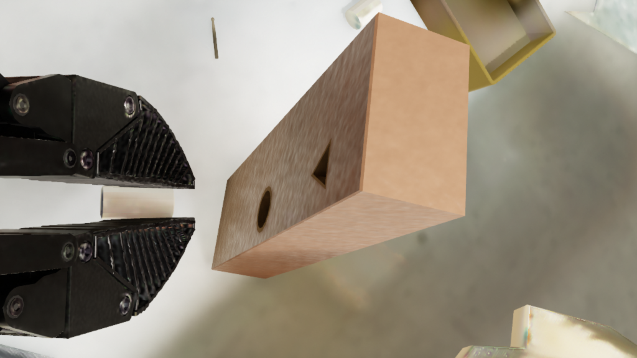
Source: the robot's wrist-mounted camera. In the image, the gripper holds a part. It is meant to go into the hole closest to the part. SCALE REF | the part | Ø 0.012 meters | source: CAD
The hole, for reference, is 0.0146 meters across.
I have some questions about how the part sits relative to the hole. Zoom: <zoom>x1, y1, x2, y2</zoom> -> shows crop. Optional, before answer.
<zoom>60, 40, 330, 310</zoom>
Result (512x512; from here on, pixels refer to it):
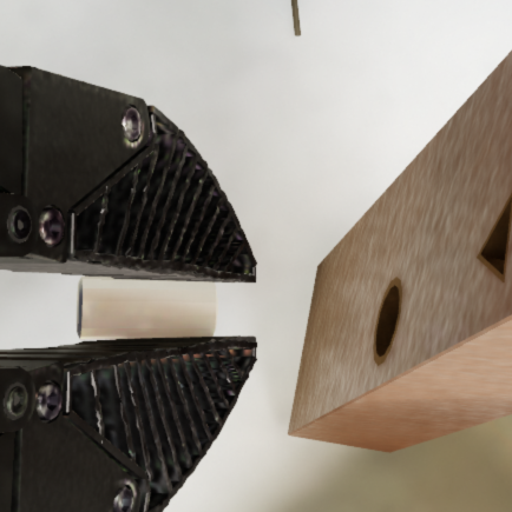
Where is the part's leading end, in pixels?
x=213, y=308
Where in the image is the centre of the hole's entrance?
x=387, y=321
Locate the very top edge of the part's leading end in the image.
x=214, y=278
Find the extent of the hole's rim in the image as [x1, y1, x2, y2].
[375, 285, 399, 356]
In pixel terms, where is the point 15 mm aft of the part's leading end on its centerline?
x=134, y=308
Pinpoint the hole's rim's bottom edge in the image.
x=379, y=357
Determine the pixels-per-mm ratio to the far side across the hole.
1.2
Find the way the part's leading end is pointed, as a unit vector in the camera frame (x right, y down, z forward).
[0.91, 0.03, 0.42]
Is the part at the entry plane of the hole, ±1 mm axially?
no
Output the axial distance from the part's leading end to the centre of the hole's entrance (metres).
0.0323 m
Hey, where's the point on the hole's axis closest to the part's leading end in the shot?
x=224, y=286
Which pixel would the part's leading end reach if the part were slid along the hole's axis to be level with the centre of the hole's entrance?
x=368, y=340
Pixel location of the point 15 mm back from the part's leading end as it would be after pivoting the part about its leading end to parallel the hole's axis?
x=136, y=292
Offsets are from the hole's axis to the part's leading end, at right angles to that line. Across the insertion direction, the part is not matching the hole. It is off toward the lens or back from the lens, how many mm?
Back from the lens, 11.9 mm.
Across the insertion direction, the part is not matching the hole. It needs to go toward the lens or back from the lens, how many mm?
Toward the lens, 11.9 mm.
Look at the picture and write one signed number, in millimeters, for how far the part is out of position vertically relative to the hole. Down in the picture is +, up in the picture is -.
+4.7 mm
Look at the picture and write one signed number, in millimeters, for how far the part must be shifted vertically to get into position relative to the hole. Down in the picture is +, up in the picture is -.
-4.7 mm
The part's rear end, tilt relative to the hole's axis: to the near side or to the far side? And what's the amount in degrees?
near side, 4.9°
